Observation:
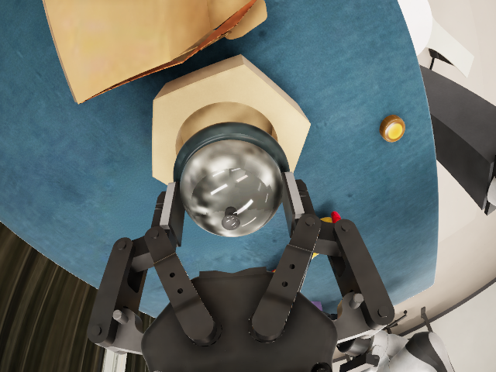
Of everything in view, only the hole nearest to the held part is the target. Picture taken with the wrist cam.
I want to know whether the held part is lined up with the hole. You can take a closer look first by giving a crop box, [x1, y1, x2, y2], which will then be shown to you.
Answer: [100, 70, 340, 310]
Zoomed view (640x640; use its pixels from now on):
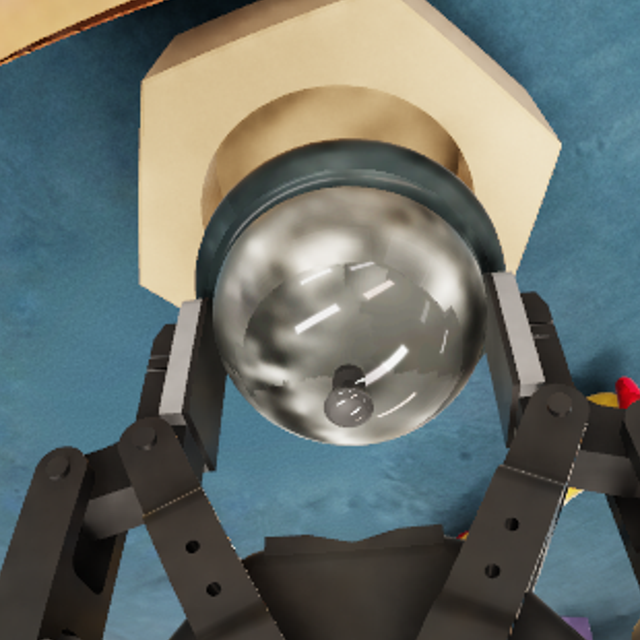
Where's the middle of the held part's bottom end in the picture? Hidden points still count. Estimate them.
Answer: [350, 289]
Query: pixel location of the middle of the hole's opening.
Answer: [338, 215]
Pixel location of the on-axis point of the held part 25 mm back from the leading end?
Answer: [349, 338]
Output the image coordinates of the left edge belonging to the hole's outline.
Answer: [201, 221]
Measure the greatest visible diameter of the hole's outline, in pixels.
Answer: 274
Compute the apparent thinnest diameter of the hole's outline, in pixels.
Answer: 235
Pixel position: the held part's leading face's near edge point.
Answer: [347, 136]
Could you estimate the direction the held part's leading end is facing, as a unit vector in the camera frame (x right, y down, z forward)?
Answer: [-0.05, -0.48, 0.88]
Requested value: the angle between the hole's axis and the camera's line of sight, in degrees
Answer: 31
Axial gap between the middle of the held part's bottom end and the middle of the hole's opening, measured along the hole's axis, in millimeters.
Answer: 34.2 mm
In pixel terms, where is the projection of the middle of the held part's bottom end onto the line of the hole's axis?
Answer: [339, 282]
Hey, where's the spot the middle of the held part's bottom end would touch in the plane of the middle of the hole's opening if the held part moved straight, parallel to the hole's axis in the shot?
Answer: [347, 221]
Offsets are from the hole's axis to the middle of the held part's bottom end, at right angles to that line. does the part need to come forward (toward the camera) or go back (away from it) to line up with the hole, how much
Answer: forward, 2.2 mm
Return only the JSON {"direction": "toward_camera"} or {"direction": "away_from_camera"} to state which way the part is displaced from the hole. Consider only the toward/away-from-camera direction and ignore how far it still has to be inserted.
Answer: {"direction": "away_from_camera"}
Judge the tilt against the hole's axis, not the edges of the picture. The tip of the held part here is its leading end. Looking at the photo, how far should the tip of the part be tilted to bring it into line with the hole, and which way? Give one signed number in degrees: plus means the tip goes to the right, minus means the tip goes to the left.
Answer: -2°
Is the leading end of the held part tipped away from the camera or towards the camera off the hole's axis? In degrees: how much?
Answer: 10 degrees away
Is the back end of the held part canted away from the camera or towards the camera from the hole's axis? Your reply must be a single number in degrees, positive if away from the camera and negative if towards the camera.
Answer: -10
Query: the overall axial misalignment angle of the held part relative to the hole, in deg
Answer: 10
